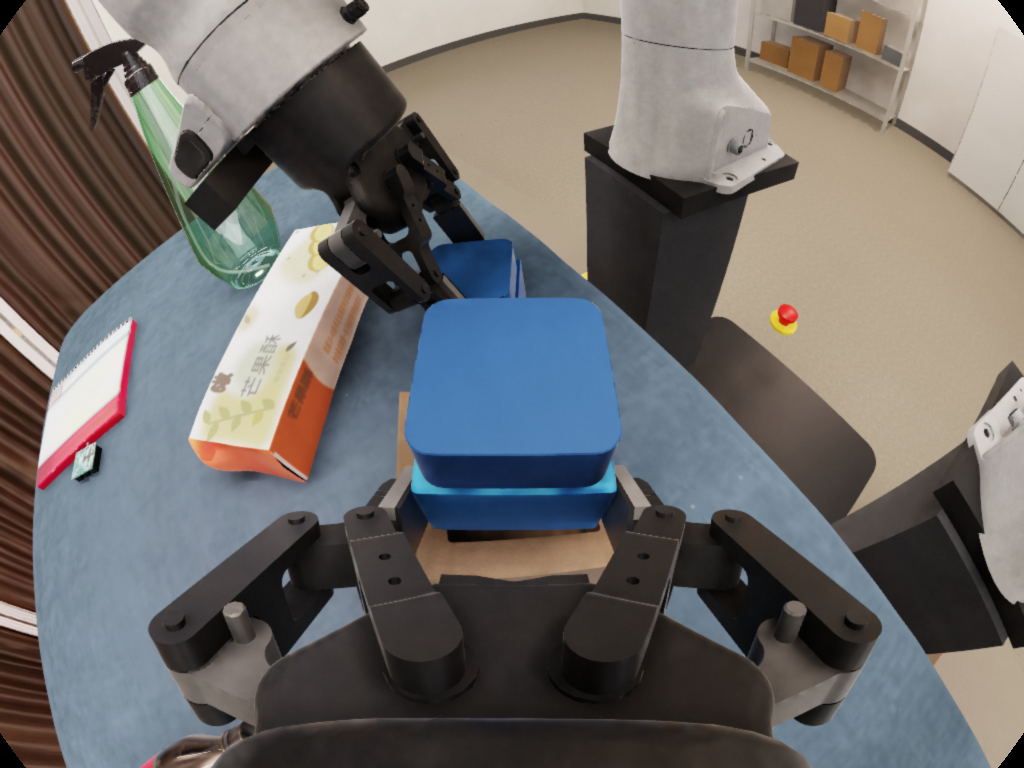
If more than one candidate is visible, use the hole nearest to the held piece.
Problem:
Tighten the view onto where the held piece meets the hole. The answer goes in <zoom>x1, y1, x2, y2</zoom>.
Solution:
<zoom>320, 200, 730, 610</zoom>
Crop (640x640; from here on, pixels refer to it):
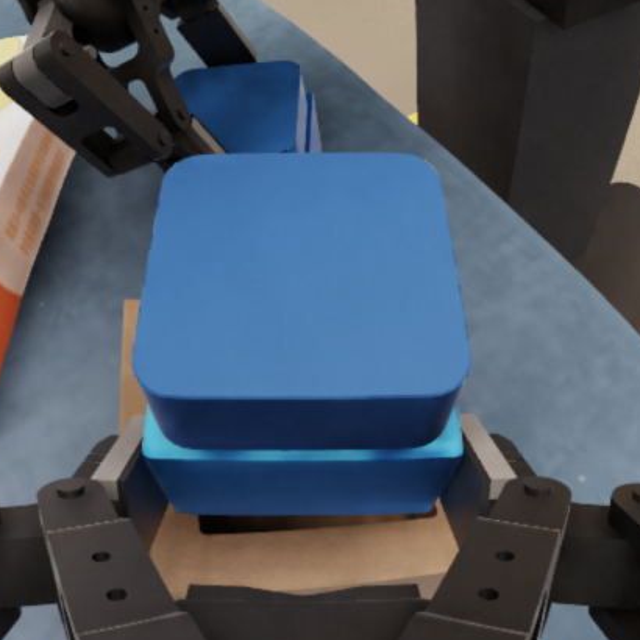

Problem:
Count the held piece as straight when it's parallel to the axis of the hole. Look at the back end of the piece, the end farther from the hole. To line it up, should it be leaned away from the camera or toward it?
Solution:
Away

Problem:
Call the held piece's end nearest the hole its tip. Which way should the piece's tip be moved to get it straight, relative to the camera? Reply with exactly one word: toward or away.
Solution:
toward

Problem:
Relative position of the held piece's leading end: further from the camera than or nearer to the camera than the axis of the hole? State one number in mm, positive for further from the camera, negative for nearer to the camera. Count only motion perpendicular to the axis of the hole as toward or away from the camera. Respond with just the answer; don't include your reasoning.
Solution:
-6.2

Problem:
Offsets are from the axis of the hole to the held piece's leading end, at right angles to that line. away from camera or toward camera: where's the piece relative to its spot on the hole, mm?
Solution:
toward camera, 6.2 mm

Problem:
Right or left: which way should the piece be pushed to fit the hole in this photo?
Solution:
It should be pushed to the right.

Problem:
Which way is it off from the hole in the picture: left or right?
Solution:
Left

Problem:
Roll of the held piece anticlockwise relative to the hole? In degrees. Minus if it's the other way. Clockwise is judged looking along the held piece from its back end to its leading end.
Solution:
-8

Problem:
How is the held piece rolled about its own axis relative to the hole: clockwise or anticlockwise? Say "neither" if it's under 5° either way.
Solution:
clockwise

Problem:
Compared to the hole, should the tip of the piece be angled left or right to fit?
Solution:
Left.

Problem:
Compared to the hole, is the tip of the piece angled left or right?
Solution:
Right.

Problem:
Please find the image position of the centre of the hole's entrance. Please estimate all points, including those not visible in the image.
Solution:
(306, 425)

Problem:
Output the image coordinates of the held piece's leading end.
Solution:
(303, 399)

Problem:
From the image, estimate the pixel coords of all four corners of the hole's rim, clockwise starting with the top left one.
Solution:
(188, 340), (388, 338), (439, 516), (199, 535)

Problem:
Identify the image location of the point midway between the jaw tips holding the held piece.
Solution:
(304, 458)

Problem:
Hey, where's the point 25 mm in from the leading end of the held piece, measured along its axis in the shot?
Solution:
(302, 351)

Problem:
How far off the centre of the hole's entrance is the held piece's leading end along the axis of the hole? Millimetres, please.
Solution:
20.2 mm

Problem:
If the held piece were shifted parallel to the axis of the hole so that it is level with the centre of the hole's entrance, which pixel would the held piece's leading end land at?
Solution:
(292, 440)

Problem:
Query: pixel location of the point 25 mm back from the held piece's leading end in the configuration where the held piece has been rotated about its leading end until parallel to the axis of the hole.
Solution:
(319, 337)

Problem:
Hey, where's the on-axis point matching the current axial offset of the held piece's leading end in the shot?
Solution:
(317, 384)

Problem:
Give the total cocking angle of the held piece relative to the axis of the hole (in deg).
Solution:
13°
